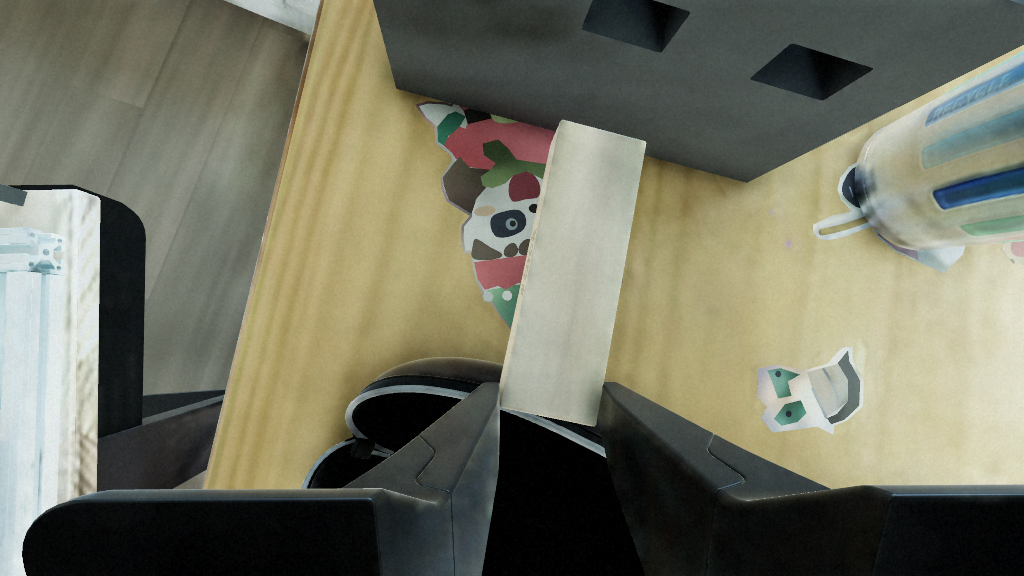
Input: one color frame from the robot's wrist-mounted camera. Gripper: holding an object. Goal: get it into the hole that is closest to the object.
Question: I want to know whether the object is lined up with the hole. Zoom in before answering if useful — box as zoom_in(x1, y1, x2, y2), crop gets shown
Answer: zoom_in(370, 0, 880, 510)
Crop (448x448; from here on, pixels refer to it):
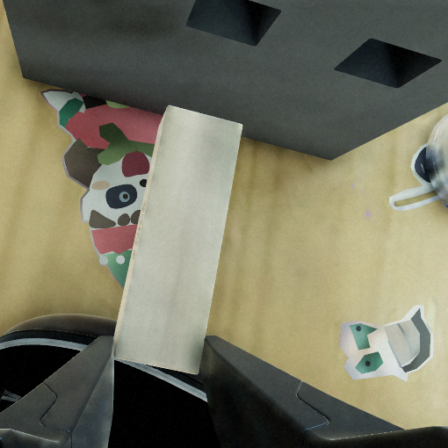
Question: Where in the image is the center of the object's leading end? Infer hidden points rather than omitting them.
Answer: x=198, y=124
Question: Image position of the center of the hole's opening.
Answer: x=230, y=18
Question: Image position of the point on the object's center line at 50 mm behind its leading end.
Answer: x=168, y=278
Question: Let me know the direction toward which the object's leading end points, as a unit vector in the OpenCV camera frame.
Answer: [0.21, -0.97, 0.14]
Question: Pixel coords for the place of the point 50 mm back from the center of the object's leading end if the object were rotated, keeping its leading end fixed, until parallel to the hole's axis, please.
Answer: x=168, y=279
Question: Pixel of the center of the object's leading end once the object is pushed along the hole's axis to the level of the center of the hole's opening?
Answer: x=222, y=3
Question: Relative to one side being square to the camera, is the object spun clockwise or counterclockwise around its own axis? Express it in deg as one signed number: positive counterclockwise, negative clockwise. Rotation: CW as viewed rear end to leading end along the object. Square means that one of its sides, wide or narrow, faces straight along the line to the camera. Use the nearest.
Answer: -11.9
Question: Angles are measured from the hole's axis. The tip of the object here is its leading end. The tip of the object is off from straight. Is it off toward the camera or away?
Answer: away
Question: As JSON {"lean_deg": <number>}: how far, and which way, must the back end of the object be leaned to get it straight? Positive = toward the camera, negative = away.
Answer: {"lean_deg": -1.7}
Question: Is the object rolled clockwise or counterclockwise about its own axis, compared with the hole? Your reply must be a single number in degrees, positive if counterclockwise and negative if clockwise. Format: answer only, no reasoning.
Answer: 1.4
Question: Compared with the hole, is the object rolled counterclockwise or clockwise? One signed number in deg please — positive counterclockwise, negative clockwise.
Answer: 1.4
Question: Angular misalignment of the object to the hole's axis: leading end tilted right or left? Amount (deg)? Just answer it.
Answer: left, 0.1 deg
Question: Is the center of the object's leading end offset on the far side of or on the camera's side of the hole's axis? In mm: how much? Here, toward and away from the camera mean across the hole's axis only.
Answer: camera's side, 6 mm
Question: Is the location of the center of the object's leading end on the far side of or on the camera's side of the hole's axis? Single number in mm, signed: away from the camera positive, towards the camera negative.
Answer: -6
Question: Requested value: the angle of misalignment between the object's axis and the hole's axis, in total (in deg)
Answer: 1.7 deg
